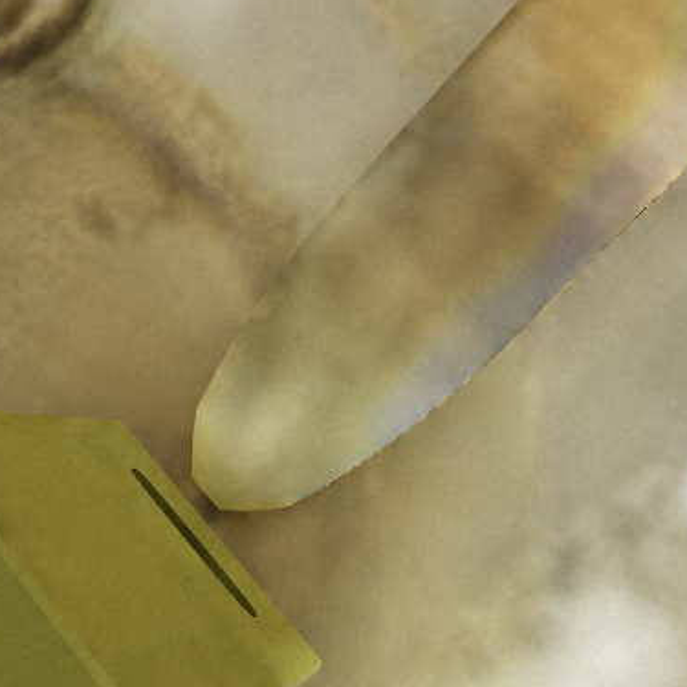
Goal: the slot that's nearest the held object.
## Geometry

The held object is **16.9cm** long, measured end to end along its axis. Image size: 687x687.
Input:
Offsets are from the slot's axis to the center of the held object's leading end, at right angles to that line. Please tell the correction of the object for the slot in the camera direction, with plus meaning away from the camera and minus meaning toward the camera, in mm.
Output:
+6.6 mm
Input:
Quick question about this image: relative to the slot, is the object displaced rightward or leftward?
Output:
It's displaced leftward.
